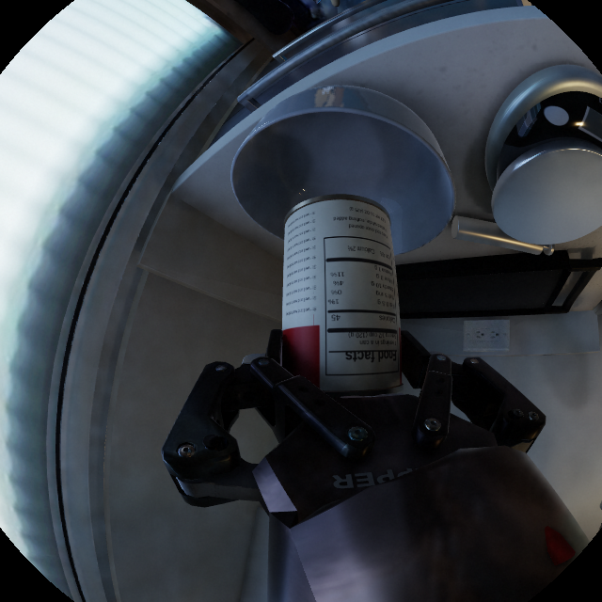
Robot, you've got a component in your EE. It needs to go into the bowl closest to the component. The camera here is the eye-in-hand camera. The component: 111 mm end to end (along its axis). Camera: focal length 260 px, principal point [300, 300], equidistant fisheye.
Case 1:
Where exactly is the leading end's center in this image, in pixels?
[337, 225]
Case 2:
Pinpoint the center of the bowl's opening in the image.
[340, 205]
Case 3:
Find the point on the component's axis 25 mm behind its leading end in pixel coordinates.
[338, 257]
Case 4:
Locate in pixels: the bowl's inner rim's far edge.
[333, 255]
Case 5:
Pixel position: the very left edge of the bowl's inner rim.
[236, 195]
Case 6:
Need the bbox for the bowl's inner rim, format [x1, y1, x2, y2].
[234, 111, 451, 257]
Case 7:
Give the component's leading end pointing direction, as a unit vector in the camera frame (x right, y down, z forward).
[0.01, -0.97, 0.23]
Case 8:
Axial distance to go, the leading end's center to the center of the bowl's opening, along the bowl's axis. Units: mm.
25 mm
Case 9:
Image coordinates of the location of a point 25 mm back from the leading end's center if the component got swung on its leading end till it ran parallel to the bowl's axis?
[332, 256]
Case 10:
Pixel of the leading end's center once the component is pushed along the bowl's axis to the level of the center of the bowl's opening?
[340, 199]
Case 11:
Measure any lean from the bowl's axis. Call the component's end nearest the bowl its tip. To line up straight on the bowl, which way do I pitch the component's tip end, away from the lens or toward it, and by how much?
Away from the lens, 4°
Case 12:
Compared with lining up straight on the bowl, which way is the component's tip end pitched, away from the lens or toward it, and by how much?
Toward the lens, 4°
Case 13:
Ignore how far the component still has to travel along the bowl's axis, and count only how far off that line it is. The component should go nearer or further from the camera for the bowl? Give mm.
Further, 7 mm.
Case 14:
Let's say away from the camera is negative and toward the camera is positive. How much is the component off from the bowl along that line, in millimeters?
+7 mm
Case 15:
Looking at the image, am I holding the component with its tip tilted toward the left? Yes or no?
Yes
